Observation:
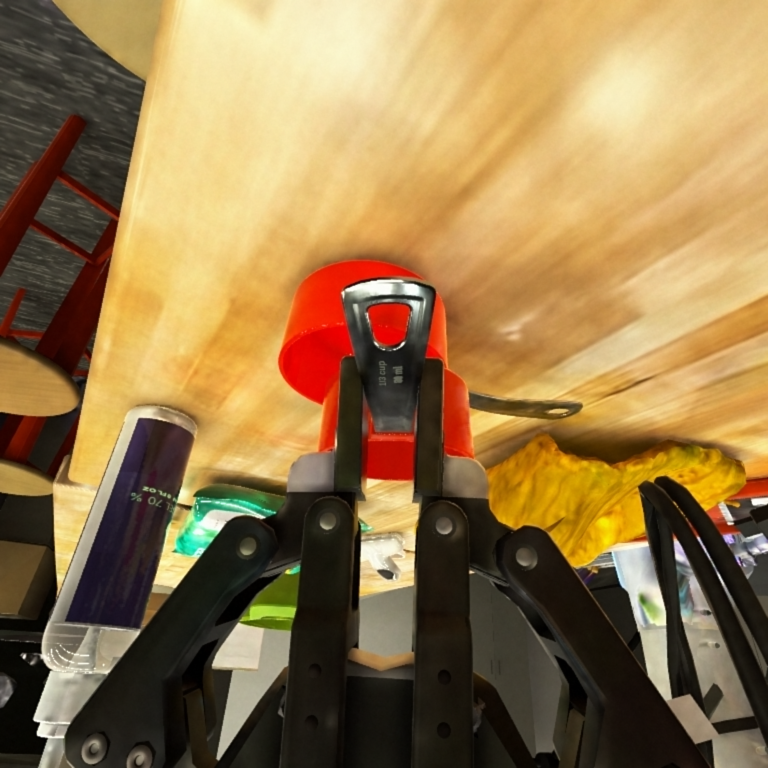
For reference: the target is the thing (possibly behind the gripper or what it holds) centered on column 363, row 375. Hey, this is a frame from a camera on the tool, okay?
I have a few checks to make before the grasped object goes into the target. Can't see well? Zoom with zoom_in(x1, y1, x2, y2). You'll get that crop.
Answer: zoom_in(280, 160, 660, 540)
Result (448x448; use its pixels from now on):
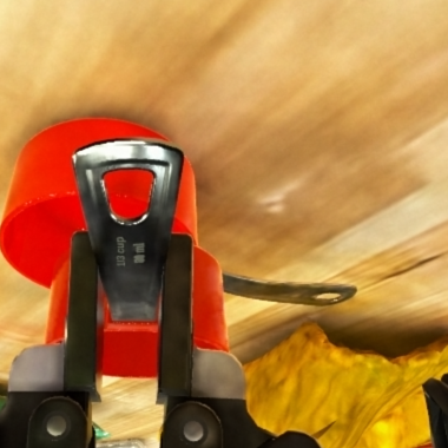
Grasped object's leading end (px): (137, 269)
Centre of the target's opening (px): (97, 253)
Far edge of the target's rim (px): (97, 297)
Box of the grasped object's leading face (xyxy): [55, 231, 220, 299]
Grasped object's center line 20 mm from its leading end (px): (135, 322)
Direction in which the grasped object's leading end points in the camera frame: [0.03, -0.91, 0.41]
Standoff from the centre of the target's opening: 5.7 mm
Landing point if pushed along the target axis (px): (137, 256)

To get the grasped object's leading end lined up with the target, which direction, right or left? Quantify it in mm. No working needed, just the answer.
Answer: 14.7 mm left

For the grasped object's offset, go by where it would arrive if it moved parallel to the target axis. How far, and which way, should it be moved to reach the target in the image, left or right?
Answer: 14.7 mm left

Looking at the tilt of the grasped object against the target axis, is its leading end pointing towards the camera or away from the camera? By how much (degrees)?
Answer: 6.5 degrees towards

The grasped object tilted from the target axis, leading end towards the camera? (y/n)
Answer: Yes

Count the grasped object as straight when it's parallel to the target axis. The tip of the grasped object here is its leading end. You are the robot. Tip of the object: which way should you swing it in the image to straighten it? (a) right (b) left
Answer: a

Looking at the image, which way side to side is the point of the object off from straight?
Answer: Left
